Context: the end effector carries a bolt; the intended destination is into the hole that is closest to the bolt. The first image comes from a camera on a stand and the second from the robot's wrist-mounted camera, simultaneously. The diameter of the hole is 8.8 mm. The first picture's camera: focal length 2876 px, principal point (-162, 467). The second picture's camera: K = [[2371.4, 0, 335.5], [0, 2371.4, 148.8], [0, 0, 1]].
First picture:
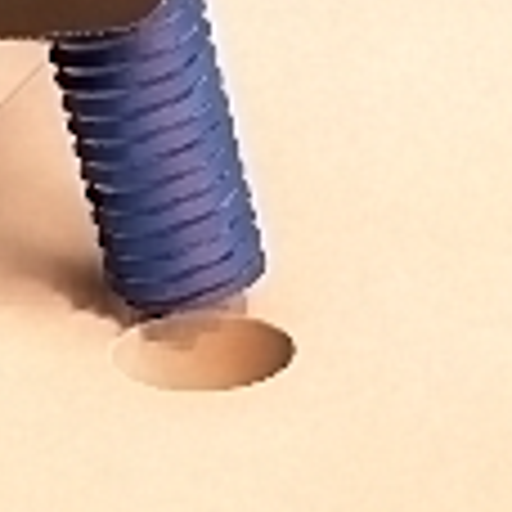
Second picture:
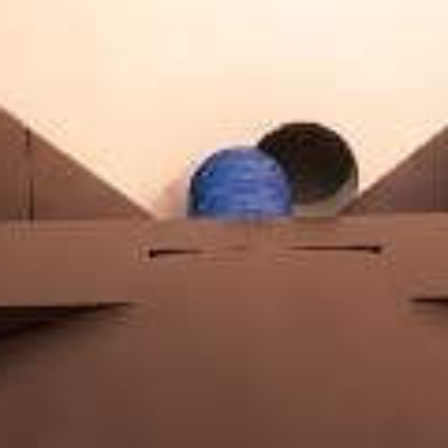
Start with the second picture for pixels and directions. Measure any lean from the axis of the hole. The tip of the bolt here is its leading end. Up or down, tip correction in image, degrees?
Down 11°
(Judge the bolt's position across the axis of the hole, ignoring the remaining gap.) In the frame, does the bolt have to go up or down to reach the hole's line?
It has to go up in the frame.
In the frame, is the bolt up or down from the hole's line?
It's down from the line in the frame.
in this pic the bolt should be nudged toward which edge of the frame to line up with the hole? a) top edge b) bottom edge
a
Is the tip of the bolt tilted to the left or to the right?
The tip is tilted to the left.
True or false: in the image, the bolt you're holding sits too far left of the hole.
True
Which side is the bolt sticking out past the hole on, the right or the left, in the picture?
left
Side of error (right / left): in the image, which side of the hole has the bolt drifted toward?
Left
